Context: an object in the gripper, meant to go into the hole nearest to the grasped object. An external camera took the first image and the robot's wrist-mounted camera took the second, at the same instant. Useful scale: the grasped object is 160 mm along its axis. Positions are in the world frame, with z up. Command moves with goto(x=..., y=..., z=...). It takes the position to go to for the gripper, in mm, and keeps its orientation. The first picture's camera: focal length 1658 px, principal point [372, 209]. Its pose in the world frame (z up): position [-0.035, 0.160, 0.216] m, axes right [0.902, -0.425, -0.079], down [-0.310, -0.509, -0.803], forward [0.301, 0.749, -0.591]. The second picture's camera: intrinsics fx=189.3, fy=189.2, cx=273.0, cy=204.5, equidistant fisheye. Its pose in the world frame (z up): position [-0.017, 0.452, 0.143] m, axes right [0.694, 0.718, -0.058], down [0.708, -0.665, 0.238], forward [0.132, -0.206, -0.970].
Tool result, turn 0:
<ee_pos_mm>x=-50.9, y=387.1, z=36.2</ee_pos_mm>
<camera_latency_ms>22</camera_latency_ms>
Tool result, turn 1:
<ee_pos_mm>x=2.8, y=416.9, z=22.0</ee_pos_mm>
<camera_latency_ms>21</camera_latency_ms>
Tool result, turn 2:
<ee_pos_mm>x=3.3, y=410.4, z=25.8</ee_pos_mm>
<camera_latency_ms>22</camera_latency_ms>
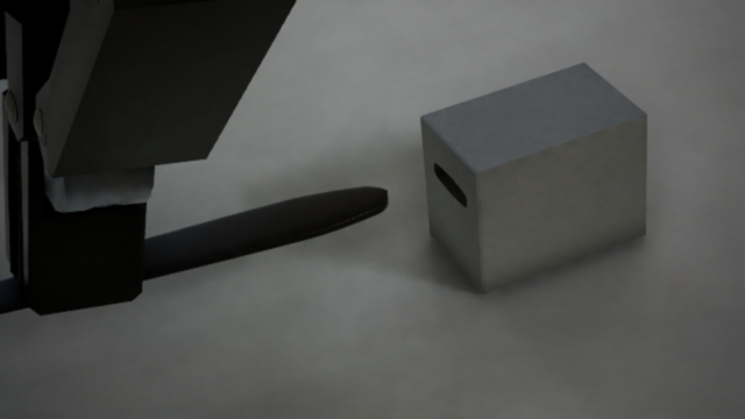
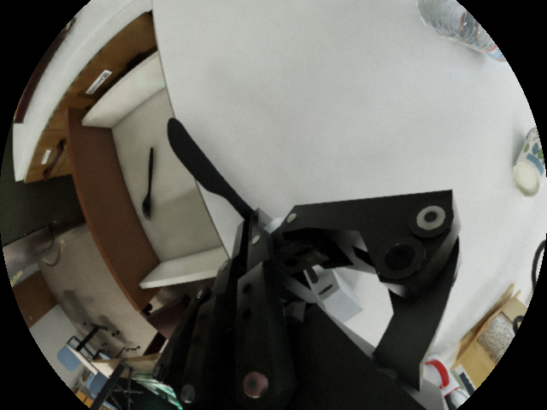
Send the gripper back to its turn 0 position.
goto(x=-50.9, y=387.1, z=36.2)

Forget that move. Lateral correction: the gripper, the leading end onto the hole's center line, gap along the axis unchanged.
goto(x=3.3, y=409.7, z=23.7)
